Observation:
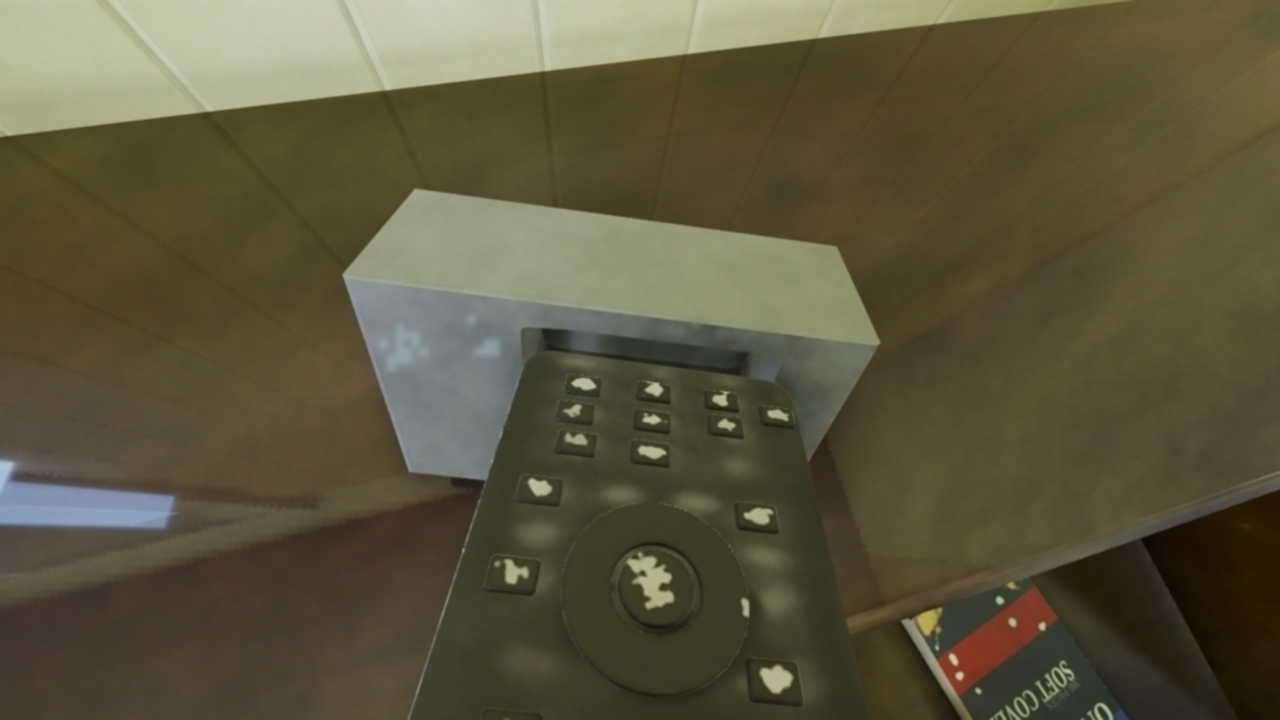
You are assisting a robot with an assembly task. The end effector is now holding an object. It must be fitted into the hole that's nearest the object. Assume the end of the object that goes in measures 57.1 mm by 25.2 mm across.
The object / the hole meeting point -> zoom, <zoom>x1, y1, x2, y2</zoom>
<zoom>360, 60, 1020, 720</zoom>
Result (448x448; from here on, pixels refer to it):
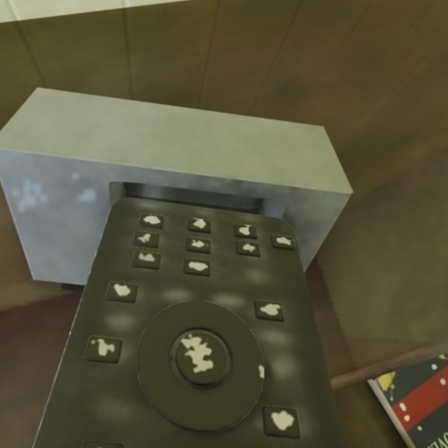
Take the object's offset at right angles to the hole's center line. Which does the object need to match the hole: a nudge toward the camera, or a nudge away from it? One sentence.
It needs a nudge away from the camera.
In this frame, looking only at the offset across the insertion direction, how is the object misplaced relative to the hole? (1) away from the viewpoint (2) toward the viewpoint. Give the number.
2
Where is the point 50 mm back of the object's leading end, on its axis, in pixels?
(192, 388)
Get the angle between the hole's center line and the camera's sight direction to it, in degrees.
46°
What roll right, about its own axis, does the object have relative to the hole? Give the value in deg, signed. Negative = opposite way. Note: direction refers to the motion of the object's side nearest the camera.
1
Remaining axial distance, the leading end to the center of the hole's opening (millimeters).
7 mm
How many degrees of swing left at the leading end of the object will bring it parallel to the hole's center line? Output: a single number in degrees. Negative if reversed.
0
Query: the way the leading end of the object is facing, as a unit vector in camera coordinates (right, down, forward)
[0.05, -0.67, 0.74]
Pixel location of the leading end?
(198, 230)
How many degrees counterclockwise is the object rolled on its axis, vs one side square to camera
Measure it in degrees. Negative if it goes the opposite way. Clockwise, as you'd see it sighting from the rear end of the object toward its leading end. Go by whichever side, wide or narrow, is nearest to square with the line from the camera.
-7
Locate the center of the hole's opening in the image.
(194, 219)
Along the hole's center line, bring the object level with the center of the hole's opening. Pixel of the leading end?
(199, 214)
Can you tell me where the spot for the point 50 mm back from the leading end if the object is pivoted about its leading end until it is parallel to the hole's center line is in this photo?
(192, 390)
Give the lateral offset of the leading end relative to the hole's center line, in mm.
3 mm
